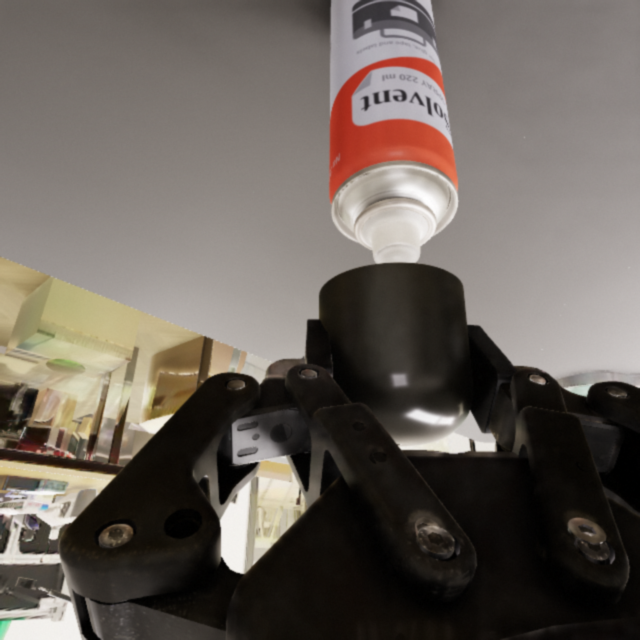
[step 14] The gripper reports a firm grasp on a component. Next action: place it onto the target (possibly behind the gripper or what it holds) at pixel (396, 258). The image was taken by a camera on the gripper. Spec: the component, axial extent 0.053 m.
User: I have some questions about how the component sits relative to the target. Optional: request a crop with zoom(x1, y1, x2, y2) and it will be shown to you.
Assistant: zoom(210, 160, 540, 490)
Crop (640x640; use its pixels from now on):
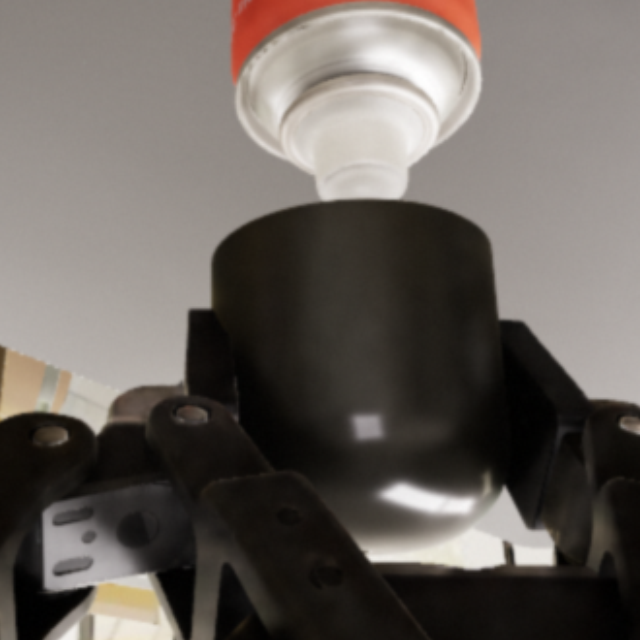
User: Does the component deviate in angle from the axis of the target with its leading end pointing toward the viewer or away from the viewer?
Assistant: toward
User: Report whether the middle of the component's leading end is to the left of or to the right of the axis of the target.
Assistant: left
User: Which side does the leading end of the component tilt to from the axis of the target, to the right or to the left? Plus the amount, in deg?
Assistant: right, 1°
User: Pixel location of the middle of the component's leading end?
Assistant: (348, 263)
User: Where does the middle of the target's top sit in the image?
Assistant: (362, 190)
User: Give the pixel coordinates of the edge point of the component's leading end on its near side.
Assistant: (342, 198)
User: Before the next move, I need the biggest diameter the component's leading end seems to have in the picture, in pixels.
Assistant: 280 px
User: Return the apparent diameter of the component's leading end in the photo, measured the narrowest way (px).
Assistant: 115 px
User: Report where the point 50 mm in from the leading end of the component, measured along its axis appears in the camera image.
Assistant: (361, 533)
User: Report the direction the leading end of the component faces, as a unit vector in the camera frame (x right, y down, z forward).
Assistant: [0.01, -0.93, 0.37]
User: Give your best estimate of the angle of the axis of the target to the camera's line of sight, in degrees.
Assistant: 56°
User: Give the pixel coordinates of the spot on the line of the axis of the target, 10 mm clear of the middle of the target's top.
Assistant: (365, 234)
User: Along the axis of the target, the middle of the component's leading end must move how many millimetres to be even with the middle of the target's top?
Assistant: 16 mm
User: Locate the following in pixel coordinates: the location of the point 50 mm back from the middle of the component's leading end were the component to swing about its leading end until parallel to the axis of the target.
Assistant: (364, 528)
